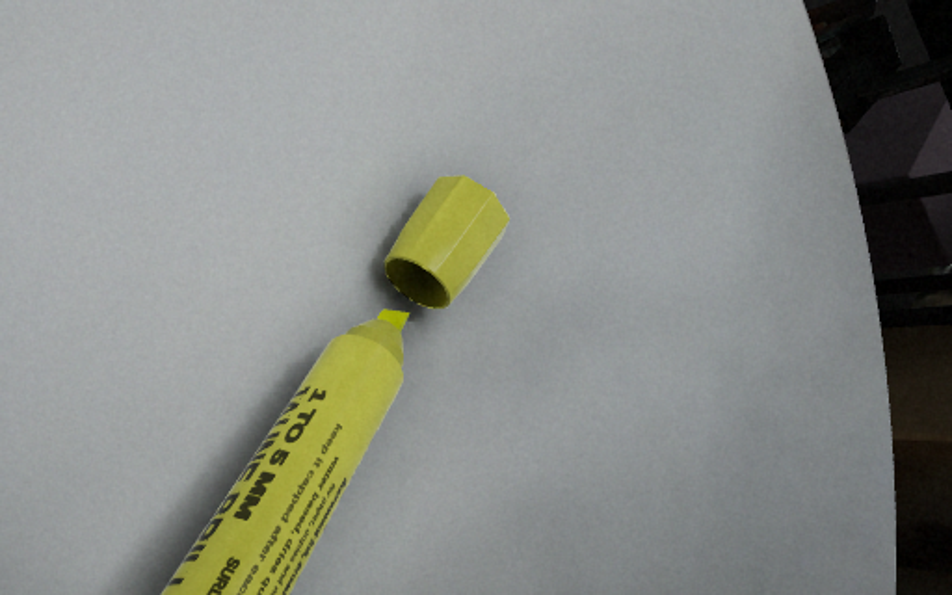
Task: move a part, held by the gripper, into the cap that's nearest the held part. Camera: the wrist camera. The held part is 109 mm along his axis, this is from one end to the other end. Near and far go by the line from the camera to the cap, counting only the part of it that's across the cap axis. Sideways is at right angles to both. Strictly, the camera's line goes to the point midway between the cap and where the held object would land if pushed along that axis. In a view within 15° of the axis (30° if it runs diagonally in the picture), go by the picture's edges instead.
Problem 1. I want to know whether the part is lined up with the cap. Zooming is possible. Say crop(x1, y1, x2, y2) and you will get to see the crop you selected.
crop(290, 190, 510, 410)
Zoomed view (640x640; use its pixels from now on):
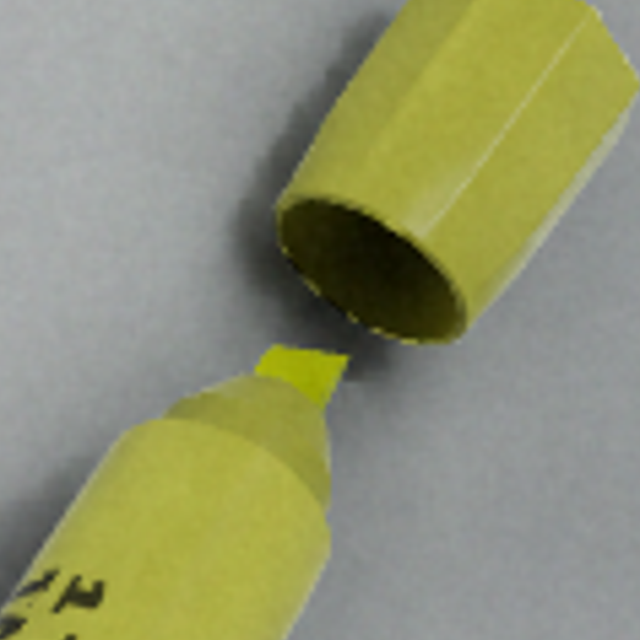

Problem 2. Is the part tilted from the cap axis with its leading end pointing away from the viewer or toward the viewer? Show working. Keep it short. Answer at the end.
If it were straight, the part would be seen about 65° from end-on
It's seen about 50° from end-on
Its back end leans 65 - 50 = 15° toward the viewer, so its leading end points away from the viewer
Answer: Away

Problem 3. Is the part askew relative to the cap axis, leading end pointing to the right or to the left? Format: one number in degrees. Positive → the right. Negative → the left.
-4
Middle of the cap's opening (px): (368, 271)
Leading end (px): (322, 349)
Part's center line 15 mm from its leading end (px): (232, 500)
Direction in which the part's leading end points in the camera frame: [0.34, -0.65, 0.67]
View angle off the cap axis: 63°
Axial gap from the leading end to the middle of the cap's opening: 7.2 mm
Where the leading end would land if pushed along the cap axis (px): (376, 273)
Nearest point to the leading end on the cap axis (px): (314, 347)
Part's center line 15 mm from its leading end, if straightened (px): (204, 514)
